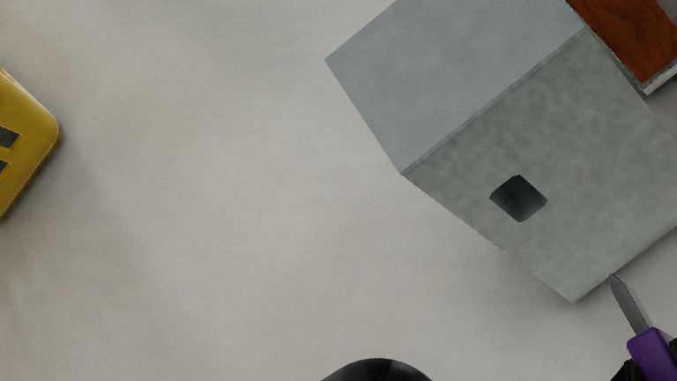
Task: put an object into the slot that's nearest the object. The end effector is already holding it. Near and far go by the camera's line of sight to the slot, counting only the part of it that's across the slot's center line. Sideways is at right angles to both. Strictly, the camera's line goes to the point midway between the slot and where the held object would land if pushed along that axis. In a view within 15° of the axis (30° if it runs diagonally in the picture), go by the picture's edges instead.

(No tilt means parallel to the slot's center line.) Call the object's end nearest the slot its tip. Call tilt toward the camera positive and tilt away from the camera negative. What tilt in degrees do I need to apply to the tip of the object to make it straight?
-6°

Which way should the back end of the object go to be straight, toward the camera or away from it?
Toward the camera, by 6°.

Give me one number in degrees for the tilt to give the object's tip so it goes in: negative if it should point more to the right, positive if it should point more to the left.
+6°

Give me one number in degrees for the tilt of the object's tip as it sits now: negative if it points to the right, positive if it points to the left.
-6°

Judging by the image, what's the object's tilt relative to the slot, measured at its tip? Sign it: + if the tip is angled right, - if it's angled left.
6°

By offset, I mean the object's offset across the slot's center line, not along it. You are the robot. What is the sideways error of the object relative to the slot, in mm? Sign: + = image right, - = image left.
+8.1 mm

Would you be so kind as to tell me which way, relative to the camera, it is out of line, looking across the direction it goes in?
Toward the camera

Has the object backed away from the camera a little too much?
No

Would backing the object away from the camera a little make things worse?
No
